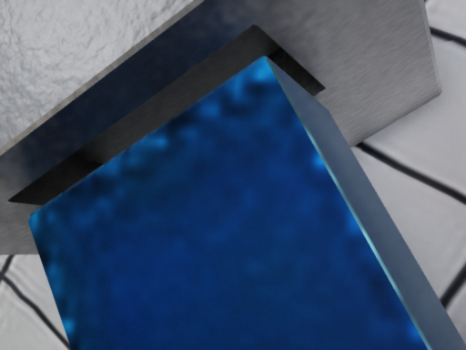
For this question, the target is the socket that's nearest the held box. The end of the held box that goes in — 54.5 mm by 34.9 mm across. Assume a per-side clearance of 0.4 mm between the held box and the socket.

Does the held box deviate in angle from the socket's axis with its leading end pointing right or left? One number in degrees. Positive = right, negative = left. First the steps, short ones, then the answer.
Leading end at [184, 154]
30 mm back along its center line: [248, 292]
If it were straight, that would be at [246, 293]
The difference has a component of 2.3 px right
At about 5.5 px/mm, that's 2.3 / 5.5 = 0.4 mm
Its rear end leans asin(0.4 / 30) = 1° that way, so its leading end points left
Answer: -1
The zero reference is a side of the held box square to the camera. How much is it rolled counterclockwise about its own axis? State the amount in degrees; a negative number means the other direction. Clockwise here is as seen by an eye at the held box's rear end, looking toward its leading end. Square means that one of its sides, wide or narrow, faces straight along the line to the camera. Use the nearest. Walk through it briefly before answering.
Across its leading end, its midline runs from [86, 218] to [299, 78]
Square to the camera, that would run from [59, 211] to [305, 99]
So it's rolled about 22° counterclockwise
Answer: 22
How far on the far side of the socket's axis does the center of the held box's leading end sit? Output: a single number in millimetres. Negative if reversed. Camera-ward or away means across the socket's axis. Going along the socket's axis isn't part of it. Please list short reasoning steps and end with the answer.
Leading end at [184, 154], socket at [178, 140]
Gap along the axis ≈ 1.3 mm
Pushed straight in, it lands at [182, 148]
Its miss has a component of 9.2 px away from the camera
Scale that way ≈ 2.08 px/mm
Offset = 9.2 / 2.08 = 4.4 mm
Answer: 4.4
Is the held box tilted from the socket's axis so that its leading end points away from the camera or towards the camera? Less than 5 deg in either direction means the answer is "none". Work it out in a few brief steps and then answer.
If it were straight, the held box would be seen about 67° from end-on
It's seen about 68° from end-on
Its rear end leans 68 - 67 = 1° away from the camera, so its leading end points towards the camera
Answer: none
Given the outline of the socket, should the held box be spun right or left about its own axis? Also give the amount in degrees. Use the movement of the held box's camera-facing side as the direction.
left, 1 deg
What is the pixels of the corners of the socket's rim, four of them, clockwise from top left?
[5, 201], [262, 17], [326, 88], [127, 214]
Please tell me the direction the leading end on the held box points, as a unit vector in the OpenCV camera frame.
[-0.42, -0.85, 0.31]
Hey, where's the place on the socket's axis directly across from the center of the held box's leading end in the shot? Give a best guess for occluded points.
[180, 146]
